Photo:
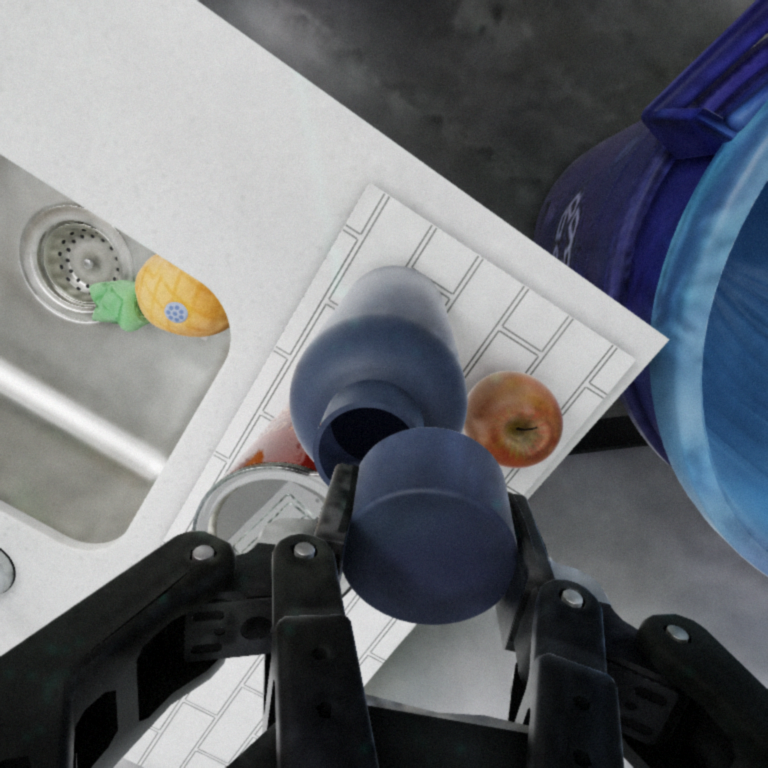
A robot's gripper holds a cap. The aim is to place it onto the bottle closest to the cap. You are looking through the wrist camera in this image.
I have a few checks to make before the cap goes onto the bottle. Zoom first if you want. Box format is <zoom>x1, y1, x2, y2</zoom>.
<zoom>270, 260, 630, 620</zoom>
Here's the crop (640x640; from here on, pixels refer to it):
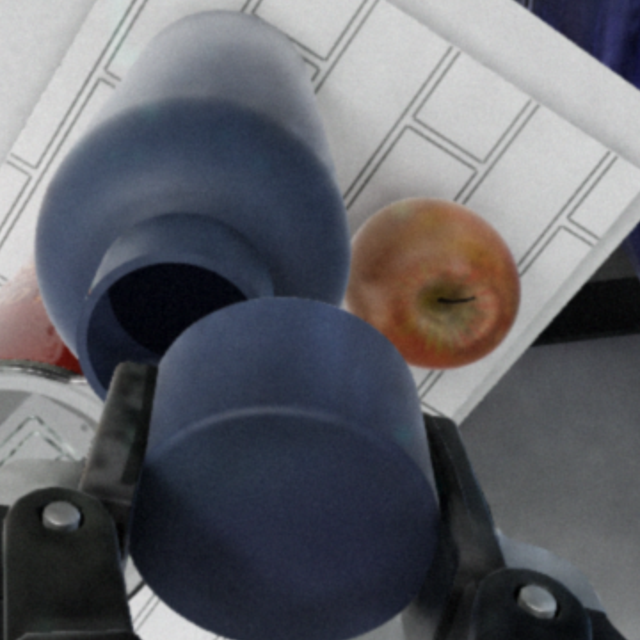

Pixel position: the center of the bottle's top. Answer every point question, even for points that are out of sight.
x=174, y=345

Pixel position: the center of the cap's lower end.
x=283, y=410

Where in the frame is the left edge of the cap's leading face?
x=150, y=397

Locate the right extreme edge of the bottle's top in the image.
x=275, y=352

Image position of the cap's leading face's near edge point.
x=294, y=294

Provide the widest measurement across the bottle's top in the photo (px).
201

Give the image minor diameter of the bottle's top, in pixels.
180

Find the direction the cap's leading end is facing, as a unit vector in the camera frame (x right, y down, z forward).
[0.09, -0.43, 0.90]

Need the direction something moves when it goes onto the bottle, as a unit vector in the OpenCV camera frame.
[0.06, -0.32, 0.94]

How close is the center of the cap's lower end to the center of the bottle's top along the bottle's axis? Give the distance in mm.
22.7 mm

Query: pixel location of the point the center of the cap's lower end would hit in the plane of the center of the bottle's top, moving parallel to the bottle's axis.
x=280, y=345

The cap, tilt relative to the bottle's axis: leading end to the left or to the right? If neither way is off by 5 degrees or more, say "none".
none

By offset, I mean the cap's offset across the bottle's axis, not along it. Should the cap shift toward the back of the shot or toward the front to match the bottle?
Toward the back

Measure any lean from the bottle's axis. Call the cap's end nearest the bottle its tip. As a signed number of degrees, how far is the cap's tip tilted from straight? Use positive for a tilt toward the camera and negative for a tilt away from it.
+7°

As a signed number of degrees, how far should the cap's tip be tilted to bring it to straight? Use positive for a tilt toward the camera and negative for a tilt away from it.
-7°

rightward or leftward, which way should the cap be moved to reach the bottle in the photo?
leftward

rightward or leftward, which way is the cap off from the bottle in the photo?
rightward
